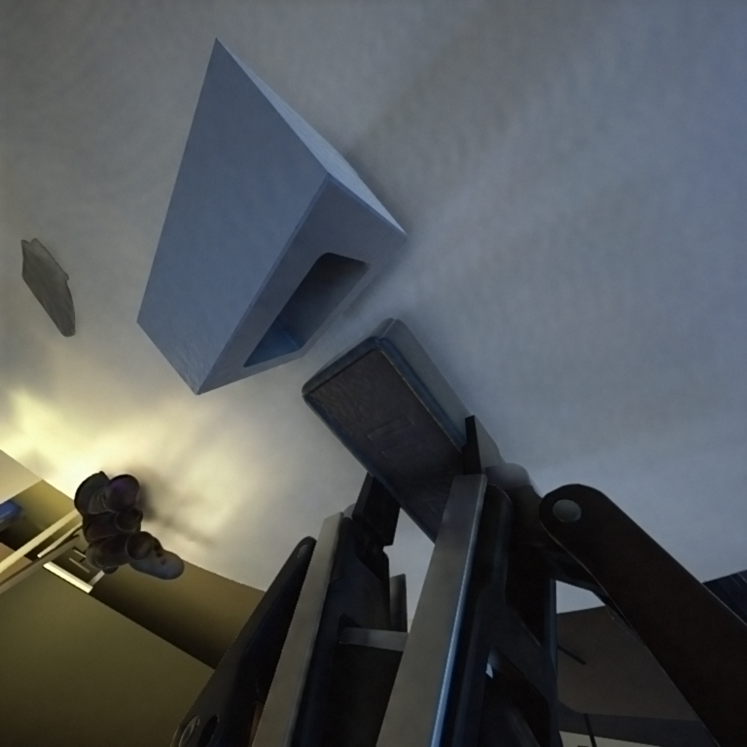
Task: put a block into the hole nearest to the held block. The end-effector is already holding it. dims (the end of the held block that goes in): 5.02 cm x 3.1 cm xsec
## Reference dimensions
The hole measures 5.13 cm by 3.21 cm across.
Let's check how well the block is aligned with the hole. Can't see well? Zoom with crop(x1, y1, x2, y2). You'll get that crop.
crop(140, 180, 600, 640)
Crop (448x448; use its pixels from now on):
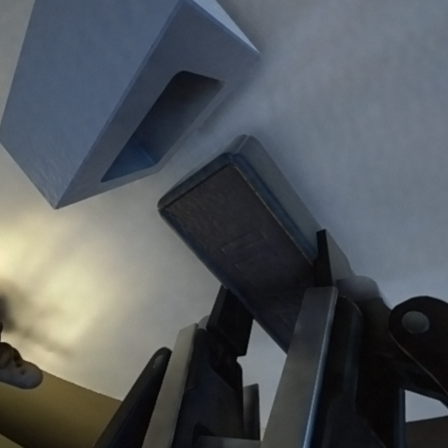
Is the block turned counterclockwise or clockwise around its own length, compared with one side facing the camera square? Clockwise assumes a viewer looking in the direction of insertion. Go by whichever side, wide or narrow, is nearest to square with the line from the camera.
Counterclockwise
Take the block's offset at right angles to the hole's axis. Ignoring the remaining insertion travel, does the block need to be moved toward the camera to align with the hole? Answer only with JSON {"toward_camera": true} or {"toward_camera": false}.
{"toward_camera": true}
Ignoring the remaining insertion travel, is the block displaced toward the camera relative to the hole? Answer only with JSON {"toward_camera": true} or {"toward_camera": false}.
{"toward_camera": false}
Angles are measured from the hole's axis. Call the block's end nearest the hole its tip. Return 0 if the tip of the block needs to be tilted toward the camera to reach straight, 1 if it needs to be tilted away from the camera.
1
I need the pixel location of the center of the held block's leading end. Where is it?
(199,166)
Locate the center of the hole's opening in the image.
(163,132)
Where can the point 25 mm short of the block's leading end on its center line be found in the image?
(233,207)
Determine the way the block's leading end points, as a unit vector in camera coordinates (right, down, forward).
[-0.61, -0.76, -0.21]
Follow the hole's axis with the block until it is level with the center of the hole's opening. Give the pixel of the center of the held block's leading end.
(178,140)
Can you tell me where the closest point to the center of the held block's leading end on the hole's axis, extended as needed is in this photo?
(188,163)
